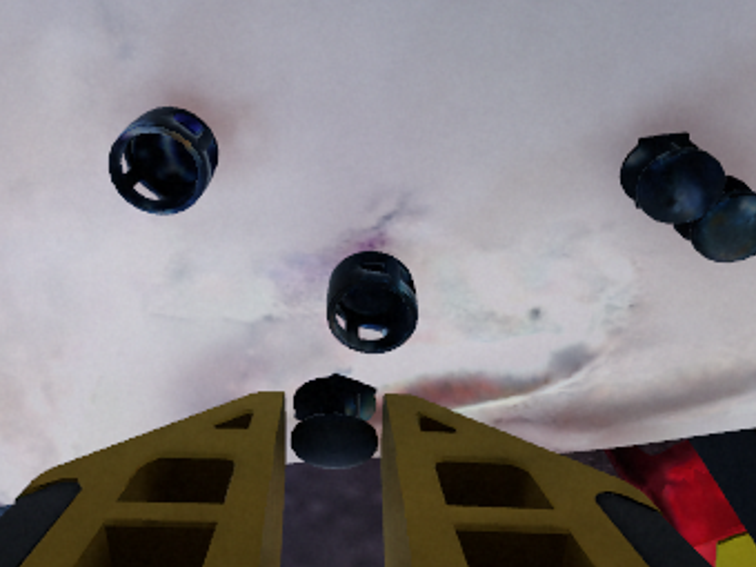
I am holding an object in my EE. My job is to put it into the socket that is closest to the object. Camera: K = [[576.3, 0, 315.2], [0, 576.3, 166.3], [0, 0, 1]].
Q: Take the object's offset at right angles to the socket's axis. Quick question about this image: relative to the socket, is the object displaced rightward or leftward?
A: It's displaced leftward.

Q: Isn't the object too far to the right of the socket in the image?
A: No

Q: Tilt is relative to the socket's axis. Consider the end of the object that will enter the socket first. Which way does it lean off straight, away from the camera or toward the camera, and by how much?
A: Toward the camera, 12.2°

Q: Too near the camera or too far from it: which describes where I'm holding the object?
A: Too far from it.
